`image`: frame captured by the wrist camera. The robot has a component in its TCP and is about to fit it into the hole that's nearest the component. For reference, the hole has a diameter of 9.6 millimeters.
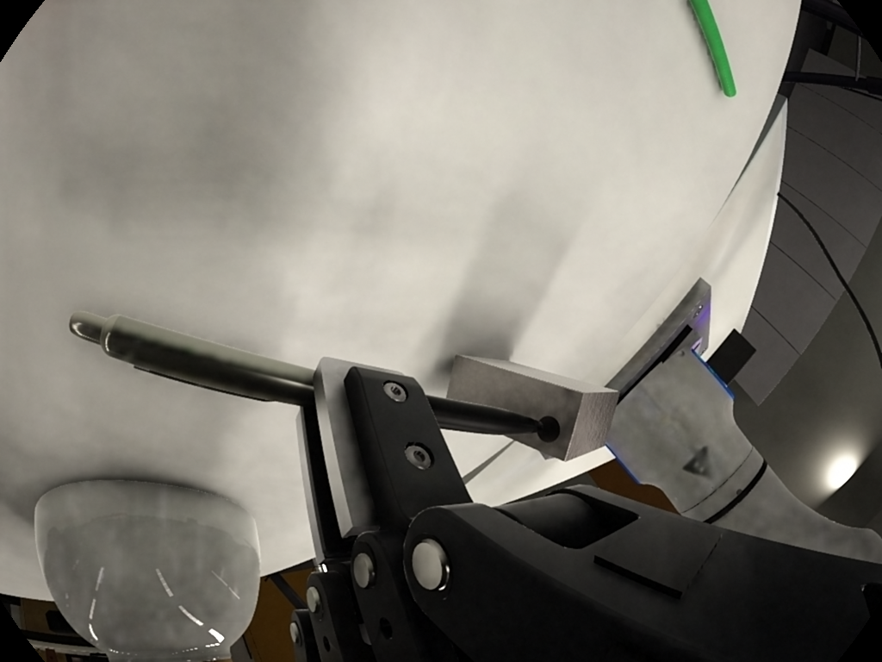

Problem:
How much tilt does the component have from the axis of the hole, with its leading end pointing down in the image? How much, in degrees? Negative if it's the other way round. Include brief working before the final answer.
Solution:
Leading end at (539,426)
50 mm back along its center line: (418,409)
If it were straight, that would be at (433,440)
The difference has a component of 33.8 px up in the image
At about 3.95 px/mm, that's 33.8 / 3.95 = 8.6 mm
Its tail end leans asin(8.6 / 50) = 10° that way, so its leading end points down in the image
=> +10
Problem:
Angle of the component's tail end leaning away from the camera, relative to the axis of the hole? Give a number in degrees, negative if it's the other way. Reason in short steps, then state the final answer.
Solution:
If it were straight, the component would be seen about 31° from end-on
It's seen about 38° from end-on
Its tail end leans 38 - 31 = 7° farther from the camera, so its leading end points closer to the camera
=> +7
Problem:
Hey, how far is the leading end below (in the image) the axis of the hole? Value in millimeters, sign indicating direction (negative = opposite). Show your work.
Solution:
Leading end at (539,426), hole at (548,429)
Gap along the axis ≈ 2.6 mm
Pushed straight in, it lands at (543,426)
Its miss has a component of 3.7 px up in the image
Scale that way ≈ 2.8 px/mm
Offset = 3.7 / 2.8 = 1.3 mm
=> -1.3
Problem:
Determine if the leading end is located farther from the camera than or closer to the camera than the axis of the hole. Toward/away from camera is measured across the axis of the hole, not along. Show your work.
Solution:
Leading end at (539,426), hole at (548,429)
Gap along the axis ≈ 2.6 mm
Pushed straight in, it lands at (543,426)
Its miss has a component of 4.4 px farther from the camera
Scale that way ≈ 2.45 px/mm
Offset = 4.4 / 2.45 = 1.8 mm
=> farther
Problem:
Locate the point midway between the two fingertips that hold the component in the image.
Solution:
(343,389)
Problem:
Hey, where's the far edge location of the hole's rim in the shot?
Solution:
(536,431)
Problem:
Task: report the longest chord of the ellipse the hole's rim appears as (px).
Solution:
27
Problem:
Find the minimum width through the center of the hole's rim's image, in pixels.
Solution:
23
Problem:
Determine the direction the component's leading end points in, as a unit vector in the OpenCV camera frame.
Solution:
[0.80, 0.26, 0.54]
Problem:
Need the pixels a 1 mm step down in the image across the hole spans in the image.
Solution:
2.8
